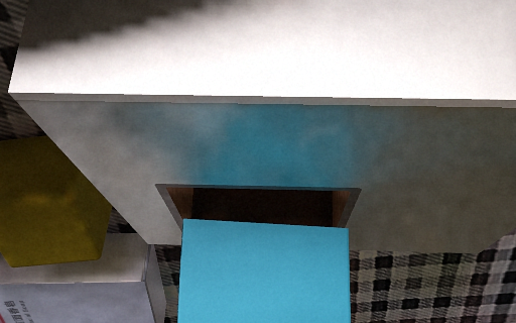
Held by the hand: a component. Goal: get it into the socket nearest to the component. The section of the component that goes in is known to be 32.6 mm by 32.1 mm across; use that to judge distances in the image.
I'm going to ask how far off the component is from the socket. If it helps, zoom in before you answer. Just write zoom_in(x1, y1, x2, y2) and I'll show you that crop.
zoom_in(120, 13, 430, 323)
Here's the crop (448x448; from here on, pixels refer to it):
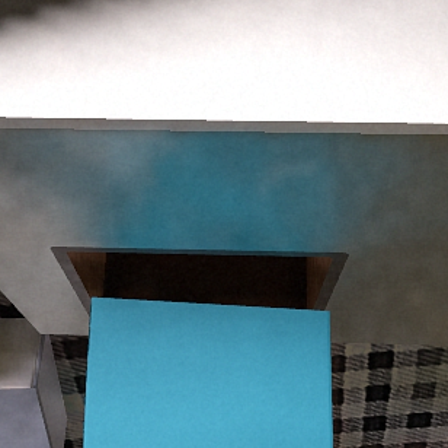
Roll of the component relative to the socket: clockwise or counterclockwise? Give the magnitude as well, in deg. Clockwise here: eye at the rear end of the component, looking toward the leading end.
8 degrees clockwise
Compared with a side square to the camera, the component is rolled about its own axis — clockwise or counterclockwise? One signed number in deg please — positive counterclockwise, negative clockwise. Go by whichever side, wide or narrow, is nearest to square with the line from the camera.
-6
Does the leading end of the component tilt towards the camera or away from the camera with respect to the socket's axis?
Towards
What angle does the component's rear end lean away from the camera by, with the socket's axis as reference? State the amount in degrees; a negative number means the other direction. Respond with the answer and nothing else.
6
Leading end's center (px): (198, 319)
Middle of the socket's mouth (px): (201, 292)
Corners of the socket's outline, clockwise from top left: (61, 250), (332, 257), (309, 325), (102, 319)
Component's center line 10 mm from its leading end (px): (195, 388)
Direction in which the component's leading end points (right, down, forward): [0.03, -0.96, 0.27]
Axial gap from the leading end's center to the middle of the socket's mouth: 4 mm
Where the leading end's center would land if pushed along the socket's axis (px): (199, 292)
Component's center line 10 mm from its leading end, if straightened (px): (195, 387)
